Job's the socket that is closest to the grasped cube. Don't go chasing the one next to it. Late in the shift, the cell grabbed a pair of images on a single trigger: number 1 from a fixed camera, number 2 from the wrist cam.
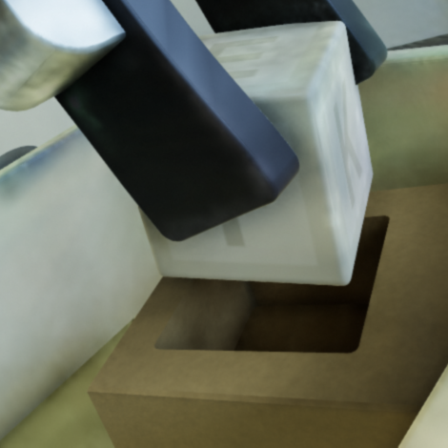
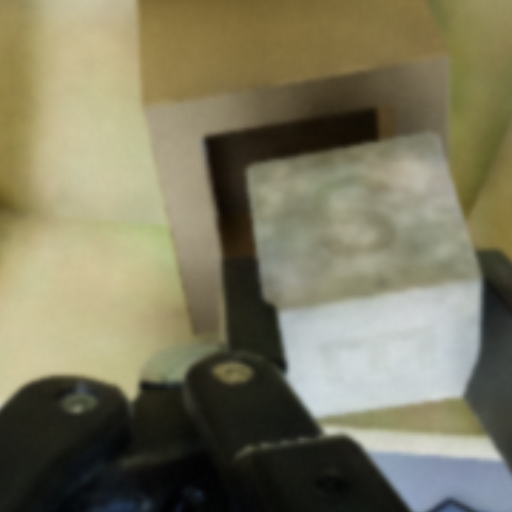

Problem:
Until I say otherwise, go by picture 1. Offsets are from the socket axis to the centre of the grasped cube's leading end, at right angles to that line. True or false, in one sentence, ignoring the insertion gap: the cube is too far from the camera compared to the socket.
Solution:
True, it is too far from the camera.

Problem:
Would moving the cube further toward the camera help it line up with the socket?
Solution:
Yes

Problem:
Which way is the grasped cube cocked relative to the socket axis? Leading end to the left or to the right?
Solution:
Left

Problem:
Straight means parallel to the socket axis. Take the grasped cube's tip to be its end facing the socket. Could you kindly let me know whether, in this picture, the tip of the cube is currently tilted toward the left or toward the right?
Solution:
The tip is tilted toward the left.

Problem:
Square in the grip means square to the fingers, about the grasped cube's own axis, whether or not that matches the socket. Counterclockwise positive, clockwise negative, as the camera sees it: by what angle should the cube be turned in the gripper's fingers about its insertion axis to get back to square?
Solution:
-13°

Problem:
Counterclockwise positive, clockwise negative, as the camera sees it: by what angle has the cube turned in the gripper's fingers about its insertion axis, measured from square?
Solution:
13°

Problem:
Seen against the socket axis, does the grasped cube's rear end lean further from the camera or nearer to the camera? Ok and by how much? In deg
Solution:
Nearer, 5°

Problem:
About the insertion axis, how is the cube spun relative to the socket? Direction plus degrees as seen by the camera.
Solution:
CCW 2°

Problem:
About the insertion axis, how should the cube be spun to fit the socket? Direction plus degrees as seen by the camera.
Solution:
CW 2°
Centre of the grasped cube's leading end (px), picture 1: (271, 224)
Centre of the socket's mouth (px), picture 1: (276, 278)
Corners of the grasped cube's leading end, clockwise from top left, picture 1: (216, 179), (374, 175), (351, 290), (157, 279)
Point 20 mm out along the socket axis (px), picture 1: (234, 170)
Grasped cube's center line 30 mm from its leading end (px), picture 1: (232, 58)
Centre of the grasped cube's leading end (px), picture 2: (347, 209)
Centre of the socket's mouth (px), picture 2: (304, 196)
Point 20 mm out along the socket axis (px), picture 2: (322, 274)
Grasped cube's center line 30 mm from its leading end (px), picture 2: (378, 356)
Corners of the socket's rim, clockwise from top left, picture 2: (199, 136), (395, 103), (400, 251), (225, 278)
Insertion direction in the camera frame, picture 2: [-0.03, -0.65, 0.76]
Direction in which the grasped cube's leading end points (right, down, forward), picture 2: [-0.03, -0.75, 0.66]
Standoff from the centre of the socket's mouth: 6.1 mm
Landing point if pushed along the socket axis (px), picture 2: (341, 187)
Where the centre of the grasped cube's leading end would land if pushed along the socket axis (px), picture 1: (283, 255)

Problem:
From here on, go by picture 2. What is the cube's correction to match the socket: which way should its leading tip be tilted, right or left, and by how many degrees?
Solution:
Left, 2 degrees

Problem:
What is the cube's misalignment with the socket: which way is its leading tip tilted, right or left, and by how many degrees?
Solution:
Right, 2 degrees
